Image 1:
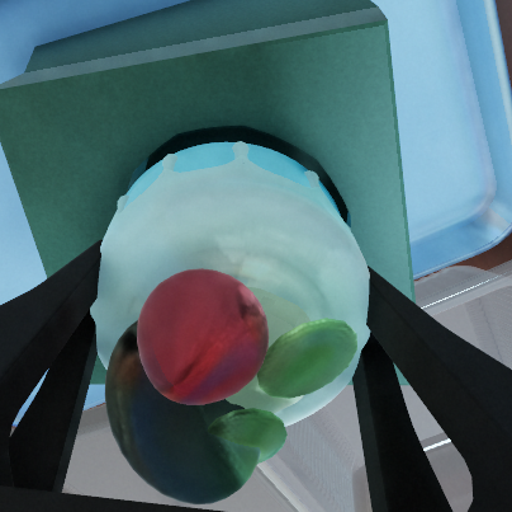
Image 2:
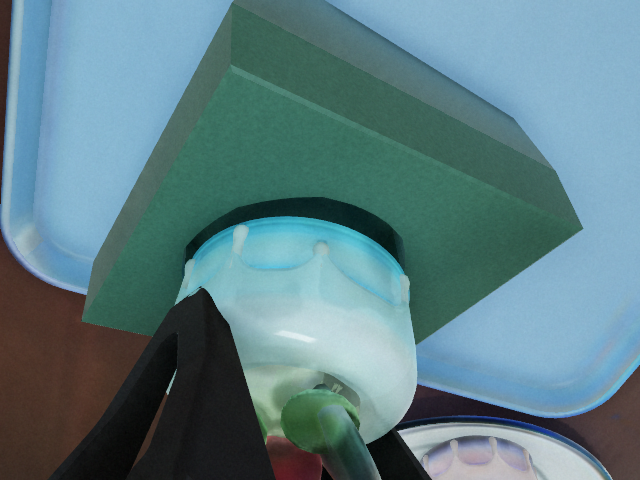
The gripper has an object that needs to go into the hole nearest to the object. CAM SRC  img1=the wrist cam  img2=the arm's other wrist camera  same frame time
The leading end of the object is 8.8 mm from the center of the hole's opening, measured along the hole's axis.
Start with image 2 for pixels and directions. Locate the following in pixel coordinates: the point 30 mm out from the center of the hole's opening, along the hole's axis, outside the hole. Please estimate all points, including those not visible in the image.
x=301, y=361

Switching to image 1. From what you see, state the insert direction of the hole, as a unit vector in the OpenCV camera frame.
[0.23, -0.36, 0.91]

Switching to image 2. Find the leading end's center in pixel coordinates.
x=297, y=296

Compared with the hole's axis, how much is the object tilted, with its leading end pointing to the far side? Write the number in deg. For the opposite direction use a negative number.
+6

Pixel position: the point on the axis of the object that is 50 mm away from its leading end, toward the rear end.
x=278, y=460

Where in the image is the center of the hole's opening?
x=295, y=273

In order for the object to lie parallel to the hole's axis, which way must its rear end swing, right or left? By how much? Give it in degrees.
Right, 8°

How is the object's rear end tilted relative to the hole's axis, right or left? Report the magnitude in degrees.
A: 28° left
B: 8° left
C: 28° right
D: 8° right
B

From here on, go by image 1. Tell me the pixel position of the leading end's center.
x=227, y=252

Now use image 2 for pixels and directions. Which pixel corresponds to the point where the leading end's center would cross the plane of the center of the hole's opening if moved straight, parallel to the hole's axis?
x=296, y=272

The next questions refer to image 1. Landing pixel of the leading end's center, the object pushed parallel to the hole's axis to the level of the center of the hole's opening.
x=231, y=236

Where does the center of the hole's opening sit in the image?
x=231, y=234

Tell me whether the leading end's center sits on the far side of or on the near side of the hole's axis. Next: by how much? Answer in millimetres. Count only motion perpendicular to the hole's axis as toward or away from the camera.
0 mm

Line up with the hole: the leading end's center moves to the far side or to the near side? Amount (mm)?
0 mm
